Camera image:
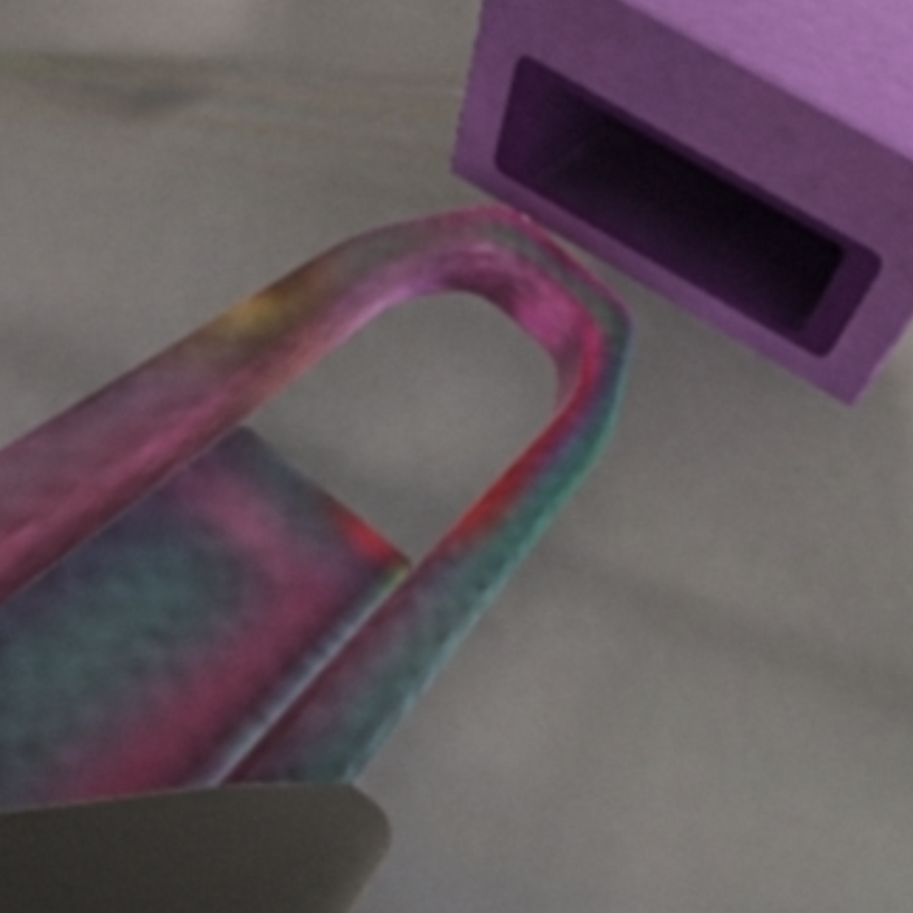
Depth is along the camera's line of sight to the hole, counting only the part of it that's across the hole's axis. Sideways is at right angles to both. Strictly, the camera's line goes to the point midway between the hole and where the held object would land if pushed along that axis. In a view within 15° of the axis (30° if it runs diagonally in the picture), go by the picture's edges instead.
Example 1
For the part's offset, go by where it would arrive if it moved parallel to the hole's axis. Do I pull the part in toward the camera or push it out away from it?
Pull it in toward the camera, 14.1 mm.
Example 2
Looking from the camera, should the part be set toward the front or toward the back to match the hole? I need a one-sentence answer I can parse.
It should be set toward the front.
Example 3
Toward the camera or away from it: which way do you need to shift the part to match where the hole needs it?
Toward
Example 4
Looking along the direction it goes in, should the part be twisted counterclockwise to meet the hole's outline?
Yes.
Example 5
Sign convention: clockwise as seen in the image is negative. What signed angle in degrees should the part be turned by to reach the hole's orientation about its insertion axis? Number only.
13
